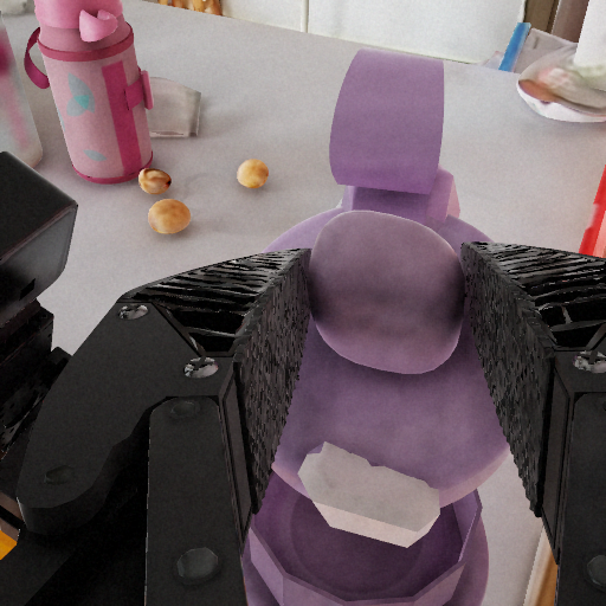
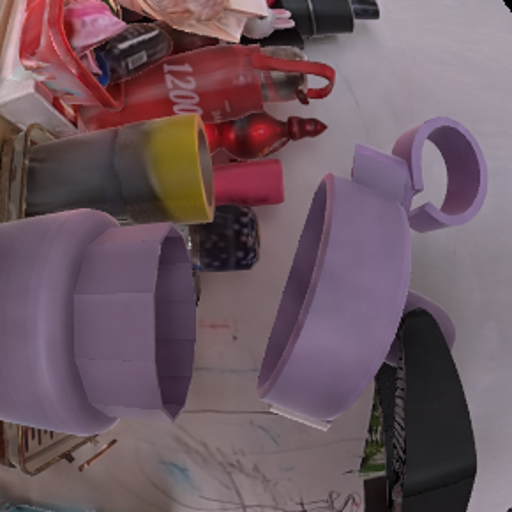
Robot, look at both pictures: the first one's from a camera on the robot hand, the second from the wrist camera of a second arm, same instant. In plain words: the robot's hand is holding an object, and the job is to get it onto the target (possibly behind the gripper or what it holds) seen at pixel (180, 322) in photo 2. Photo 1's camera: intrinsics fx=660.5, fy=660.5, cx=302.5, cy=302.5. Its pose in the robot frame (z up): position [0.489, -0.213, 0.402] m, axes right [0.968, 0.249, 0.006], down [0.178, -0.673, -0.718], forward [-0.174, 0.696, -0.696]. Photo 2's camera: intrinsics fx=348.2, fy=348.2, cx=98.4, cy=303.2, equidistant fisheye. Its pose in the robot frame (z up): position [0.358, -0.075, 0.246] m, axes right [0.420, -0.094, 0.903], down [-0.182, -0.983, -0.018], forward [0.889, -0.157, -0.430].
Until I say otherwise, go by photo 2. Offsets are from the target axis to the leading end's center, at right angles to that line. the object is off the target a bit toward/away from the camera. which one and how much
toward, 2.4 mm
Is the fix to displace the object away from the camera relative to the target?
Yes
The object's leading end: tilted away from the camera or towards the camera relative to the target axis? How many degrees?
towards, 0.5°
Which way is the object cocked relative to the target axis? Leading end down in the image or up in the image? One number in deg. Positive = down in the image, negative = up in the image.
-19.9
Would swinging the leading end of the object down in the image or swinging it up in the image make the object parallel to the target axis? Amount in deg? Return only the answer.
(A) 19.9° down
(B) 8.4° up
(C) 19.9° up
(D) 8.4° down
A
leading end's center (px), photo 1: (380, 369)
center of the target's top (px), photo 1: (361, 487)
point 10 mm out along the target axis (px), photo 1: (364, 469)
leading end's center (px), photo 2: (294, 285)
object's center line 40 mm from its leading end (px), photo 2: (392, 323)
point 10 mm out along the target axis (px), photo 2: (206, 322)
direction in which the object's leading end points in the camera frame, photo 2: [-0.86, -0.32, 0.40]
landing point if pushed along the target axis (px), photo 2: (178, 288)
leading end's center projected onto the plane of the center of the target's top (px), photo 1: (368, 453)
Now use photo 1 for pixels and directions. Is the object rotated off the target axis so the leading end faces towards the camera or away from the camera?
away
